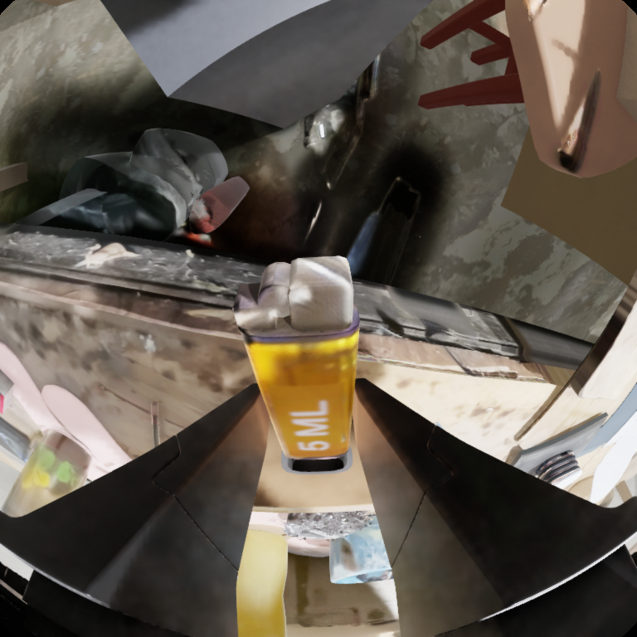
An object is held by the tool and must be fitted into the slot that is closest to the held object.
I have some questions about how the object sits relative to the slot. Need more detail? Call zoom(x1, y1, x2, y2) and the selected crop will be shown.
zoom(170, 260, 450, 540)
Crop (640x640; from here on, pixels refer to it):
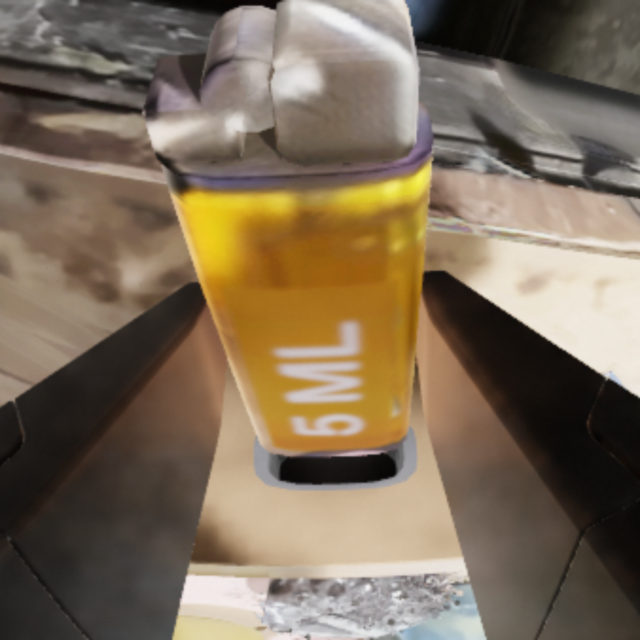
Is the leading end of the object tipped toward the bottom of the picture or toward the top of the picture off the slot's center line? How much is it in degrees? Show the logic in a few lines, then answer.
Leading end at (333, 428)
50 mm back along its center line: (311, 263)
If it were straight, that would be at (320, 306)
The difference has a component of 44.5 px toward the top of the picture
At about 7.68 px/mm, that's 44.5 / 7.68 = 5.8 mm
Its rear end leans asin(5.8 / 50) = 7° that way, so its leading end points toward the bottom of the picture
Answer: down, 7°
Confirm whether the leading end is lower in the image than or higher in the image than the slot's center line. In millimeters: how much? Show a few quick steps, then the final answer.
Leading end at (333, 428), slot at (335, 452)
Gap along the axis ≈ 18.9 mm
Pushed straight in, it lands at (336, 453)
Its miss has a component of 0.3 px toward the bottom of the picture
Scale that way ≈ 4.69 px/mm
Offset = 0.3 / 4.69 = 0.1 mm
Answer: lower, 0.1 mm
